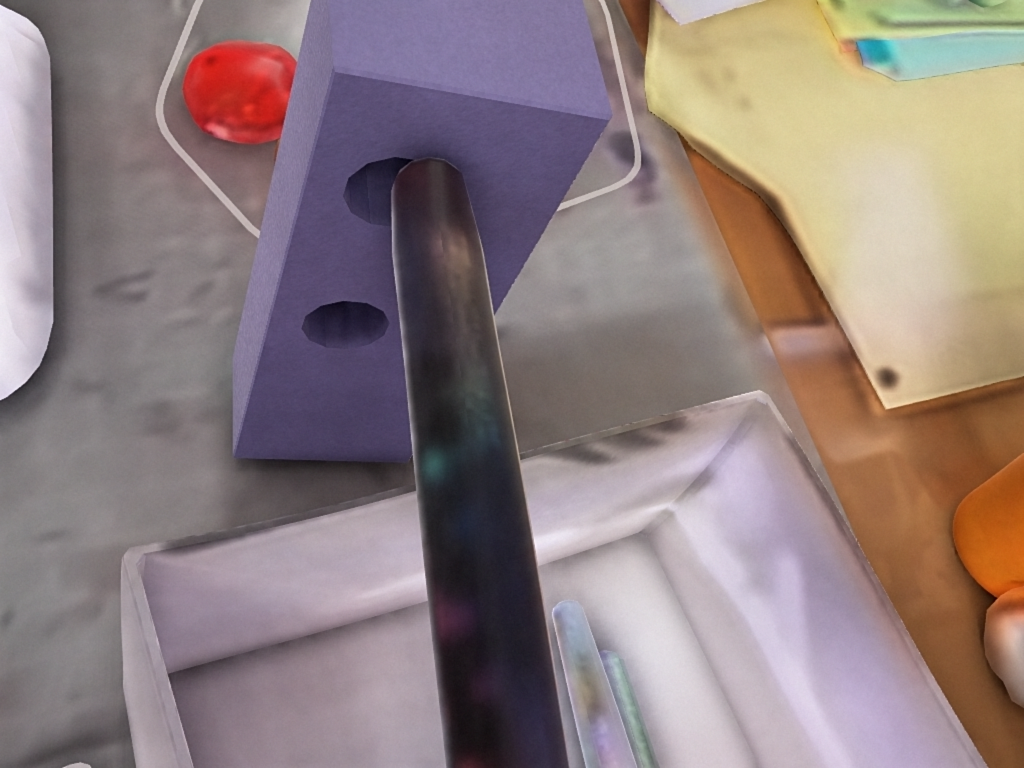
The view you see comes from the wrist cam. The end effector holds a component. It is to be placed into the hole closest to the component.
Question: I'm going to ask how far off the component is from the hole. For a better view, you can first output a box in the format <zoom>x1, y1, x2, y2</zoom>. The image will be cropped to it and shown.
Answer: <zoom>250, 60, 680, 490</zoom>
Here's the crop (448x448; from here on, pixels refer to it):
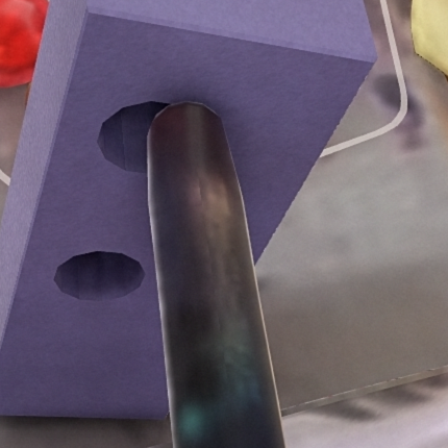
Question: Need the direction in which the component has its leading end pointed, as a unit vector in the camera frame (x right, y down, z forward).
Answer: [-0.15, -0.86, 0.49]
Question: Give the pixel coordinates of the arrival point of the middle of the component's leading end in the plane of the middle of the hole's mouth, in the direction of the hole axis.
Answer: (183, 110)
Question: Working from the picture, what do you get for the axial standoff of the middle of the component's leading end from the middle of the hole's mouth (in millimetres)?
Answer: 1.2
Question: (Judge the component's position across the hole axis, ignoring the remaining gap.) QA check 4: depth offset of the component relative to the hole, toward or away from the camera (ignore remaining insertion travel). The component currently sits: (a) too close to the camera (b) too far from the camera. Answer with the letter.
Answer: a
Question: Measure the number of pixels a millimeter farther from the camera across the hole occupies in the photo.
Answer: 5.1
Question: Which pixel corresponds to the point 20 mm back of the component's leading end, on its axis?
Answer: (202, 246)
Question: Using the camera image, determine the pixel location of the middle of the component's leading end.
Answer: (184, 118)
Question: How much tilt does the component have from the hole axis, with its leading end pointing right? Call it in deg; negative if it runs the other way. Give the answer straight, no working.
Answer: 0
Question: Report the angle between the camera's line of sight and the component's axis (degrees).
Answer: 48
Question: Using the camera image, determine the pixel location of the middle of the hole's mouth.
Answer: (151, 139)
